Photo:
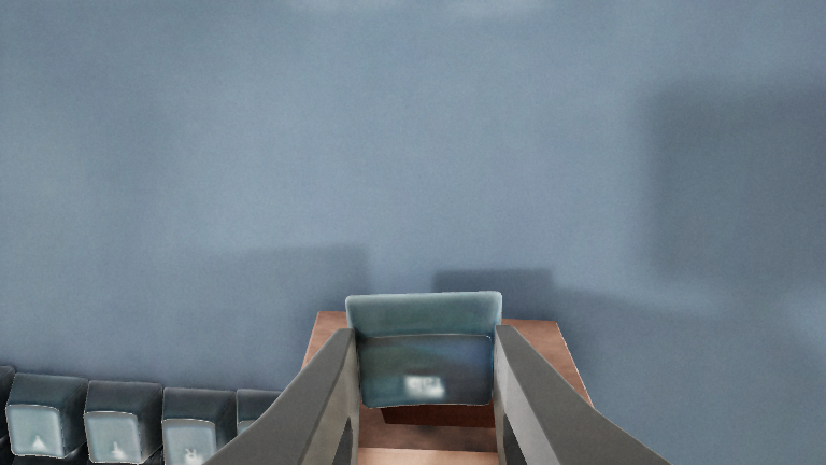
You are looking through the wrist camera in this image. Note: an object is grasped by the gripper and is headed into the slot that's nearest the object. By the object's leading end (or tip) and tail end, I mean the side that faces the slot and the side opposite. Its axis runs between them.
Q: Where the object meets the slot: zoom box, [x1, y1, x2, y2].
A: [210, 45, 630, 465]
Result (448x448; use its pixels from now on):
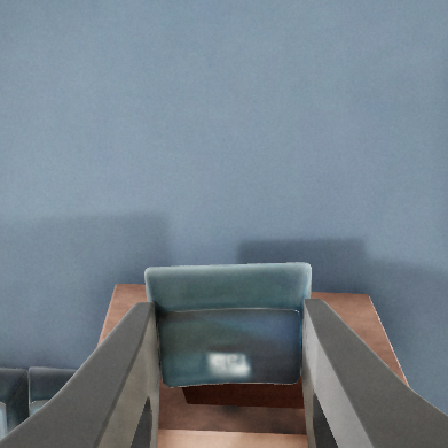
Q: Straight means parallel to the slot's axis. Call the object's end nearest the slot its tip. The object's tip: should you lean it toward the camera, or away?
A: toward
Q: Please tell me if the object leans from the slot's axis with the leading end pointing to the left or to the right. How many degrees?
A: Right, 4°
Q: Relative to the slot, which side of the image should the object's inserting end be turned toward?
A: Left
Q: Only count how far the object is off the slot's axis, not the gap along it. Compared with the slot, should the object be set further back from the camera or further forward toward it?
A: Further back
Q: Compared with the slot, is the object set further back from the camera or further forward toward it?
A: Further forward
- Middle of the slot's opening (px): (257, 385)
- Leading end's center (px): (230, 370)
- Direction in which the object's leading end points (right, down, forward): [0.03, 0.92, 0.38]
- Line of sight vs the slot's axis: 56°
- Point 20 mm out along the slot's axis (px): (266, 282)
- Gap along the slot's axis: 4.9 mm
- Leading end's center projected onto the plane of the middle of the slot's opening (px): (229, 394)
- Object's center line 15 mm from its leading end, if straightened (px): (236, 291)
